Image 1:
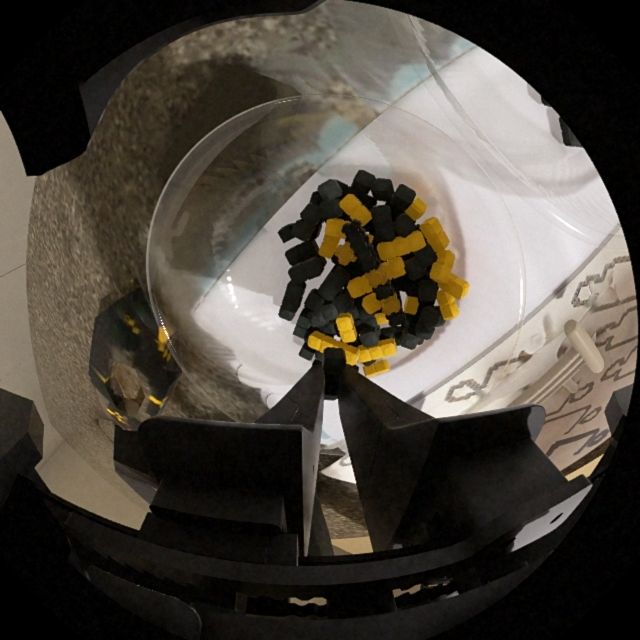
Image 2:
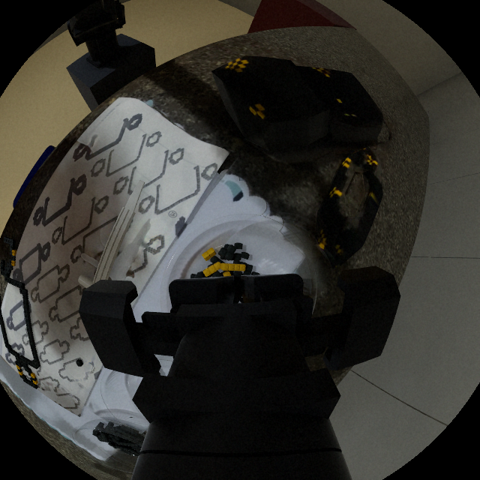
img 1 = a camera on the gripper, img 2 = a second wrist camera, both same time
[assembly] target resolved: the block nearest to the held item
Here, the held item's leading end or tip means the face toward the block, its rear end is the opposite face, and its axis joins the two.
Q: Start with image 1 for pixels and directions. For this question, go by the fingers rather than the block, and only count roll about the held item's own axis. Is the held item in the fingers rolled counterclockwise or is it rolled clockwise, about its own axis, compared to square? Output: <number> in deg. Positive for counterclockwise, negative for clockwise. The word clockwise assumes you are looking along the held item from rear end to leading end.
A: -5
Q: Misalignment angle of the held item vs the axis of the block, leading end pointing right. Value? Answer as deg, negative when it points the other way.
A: -15
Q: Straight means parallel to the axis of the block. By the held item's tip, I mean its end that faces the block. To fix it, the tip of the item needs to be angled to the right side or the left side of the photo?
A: It needs to be angled to the right side.
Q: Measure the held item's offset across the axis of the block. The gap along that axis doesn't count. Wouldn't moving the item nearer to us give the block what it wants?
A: Yes
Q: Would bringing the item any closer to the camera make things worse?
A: No
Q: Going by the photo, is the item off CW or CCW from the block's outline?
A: It's off 25° CW.
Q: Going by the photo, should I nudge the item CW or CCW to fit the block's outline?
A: Nudge it 25° CCW.
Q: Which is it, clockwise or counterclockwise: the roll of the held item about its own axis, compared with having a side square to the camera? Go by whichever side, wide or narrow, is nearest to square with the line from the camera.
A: Clockwise
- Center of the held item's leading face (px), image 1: x=330, y=369
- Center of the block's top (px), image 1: x=345, y=331
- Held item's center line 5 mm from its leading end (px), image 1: x=331, y=378
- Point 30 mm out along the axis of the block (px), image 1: x=335, y=367
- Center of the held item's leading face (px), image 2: x=237, y=282
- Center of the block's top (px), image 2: x=229, y=278
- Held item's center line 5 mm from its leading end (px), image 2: x=237, y=283
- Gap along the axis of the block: 31.2 mm
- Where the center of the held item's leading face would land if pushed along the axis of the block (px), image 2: x=230, y=277
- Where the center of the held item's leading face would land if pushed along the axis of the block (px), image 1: x=342, y=331
